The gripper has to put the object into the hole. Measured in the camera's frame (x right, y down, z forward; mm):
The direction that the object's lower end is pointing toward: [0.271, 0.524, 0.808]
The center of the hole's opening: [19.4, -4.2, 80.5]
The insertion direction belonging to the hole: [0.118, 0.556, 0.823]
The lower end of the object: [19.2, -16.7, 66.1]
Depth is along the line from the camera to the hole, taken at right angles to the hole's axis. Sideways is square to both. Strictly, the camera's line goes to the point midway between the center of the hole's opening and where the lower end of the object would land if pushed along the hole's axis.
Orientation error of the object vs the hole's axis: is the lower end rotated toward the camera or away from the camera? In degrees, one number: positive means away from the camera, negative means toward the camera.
3

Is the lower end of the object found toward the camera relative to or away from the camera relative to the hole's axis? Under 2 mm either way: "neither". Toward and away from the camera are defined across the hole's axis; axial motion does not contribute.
away

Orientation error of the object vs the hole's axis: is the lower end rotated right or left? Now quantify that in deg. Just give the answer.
right, 8°

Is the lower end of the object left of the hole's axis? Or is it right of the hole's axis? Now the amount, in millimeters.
right, 1.4 mm
